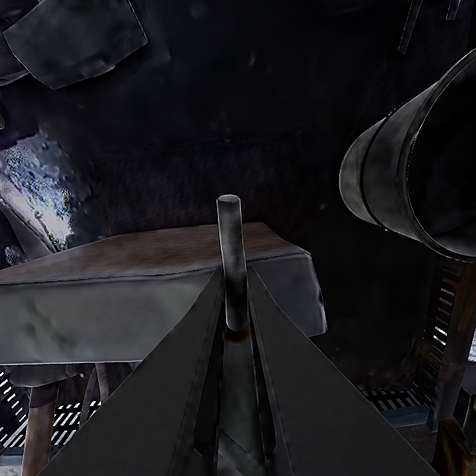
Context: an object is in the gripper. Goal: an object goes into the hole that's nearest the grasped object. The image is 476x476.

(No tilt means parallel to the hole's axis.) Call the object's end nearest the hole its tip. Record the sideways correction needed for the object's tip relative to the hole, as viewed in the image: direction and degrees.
Left, 3.8°
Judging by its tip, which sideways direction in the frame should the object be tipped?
Left
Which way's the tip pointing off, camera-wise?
Away from the camera.
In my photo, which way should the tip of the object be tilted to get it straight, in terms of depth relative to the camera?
Toward the camera
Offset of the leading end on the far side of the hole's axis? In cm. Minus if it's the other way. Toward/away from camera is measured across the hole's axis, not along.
0.35
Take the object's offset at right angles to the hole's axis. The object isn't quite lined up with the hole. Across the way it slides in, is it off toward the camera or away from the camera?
away
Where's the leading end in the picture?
[236, 322]
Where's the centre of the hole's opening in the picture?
[236, 331]
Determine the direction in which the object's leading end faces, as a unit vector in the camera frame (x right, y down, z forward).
[0.02, 0.83, 0.55]
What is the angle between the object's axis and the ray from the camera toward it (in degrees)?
32.5 deg
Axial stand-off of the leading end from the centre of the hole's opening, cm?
0.31 cm
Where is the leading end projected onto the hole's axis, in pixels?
[236, 327]
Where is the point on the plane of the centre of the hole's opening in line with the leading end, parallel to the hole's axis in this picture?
[236, 326]
